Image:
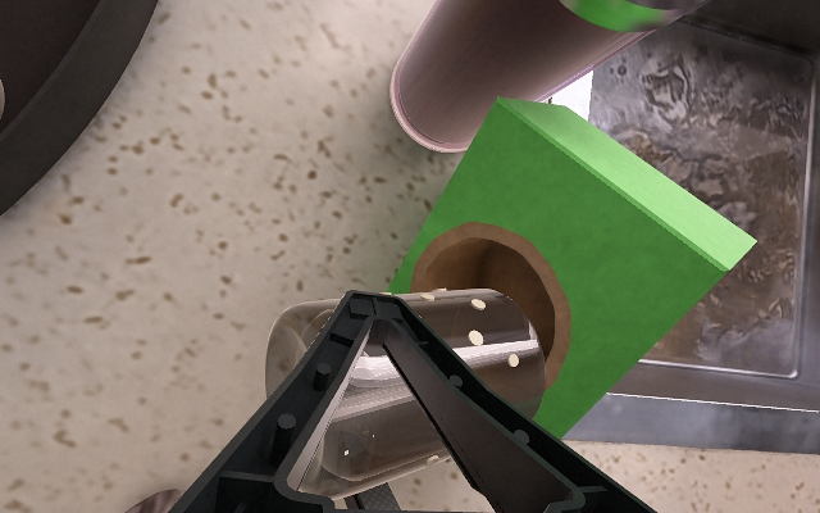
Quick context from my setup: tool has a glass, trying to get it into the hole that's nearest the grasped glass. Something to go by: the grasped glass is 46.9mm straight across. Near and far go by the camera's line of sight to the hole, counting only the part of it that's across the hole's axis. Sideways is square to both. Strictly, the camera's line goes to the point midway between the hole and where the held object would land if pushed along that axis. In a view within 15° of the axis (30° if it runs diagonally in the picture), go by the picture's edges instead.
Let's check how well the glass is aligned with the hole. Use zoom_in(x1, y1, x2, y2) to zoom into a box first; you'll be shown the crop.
zoom_in(170, 23, 660, 513)
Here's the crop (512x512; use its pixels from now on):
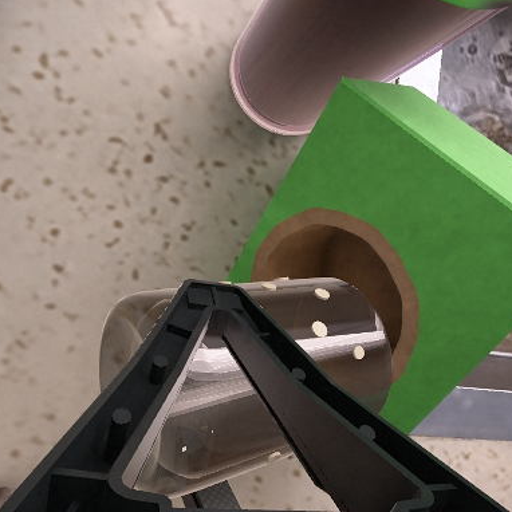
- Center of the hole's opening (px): [325, 305]
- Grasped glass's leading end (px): [337, 352]
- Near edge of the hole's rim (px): [389, 268]
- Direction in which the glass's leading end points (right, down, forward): [0.83, -0.06, 0.55]
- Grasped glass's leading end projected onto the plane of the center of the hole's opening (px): [355, 341]
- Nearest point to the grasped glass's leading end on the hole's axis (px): [306, 313]

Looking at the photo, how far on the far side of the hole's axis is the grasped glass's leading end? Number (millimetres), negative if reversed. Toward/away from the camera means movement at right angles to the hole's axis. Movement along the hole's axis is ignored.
-3.3

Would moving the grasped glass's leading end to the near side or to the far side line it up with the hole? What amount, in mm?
Far side, 3.3 mm

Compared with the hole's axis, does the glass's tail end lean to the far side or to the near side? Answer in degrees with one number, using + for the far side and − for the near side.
13

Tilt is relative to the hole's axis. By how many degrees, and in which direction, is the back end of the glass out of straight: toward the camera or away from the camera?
13°, away from the camera

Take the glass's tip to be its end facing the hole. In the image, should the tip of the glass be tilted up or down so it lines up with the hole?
up
